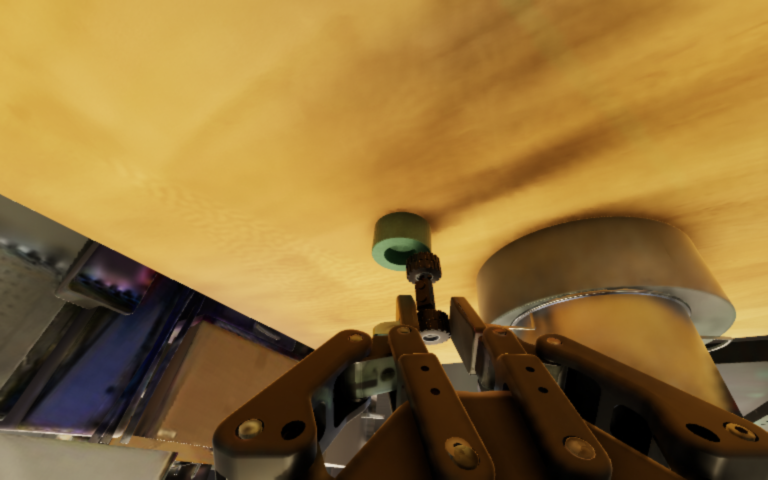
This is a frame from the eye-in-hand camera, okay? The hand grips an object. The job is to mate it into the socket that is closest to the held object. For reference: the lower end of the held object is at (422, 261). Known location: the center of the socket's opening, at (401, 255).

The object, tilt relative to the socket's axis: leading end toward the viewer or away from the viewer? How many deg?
away, 2.3°
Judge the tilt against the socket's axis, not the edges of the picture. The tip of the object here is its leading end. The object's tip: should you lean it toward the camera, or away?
toward
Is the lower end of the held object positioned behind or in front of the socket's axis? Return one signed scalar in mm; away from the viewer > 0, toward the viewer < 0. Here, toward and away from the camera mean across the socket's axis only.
-1.1
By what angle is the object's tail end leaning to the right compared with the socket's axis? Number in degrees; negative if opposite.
5.1
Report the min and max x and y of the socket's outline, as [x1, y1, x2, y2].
[384, 245, 418, 265]
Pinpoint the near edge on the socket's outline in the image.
(401, 245)
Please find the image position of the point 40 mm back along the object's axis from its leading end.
(429, 322)
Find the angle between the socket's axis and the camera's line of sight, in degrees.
55.4°
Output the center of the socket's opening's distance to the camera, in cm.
19.9 cm
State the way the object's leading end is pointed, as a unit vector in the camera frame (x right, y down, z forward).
[-0.01, -0.77, 0.64]
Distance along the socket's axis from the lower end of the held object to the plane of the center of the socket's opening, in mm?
4.4 mm
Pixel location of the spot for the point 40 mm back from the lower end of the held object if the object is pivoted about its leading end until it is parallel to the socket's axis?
(422, 323)
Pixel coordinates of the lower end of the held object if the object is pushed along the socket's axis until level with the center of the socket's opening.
(422, 255)
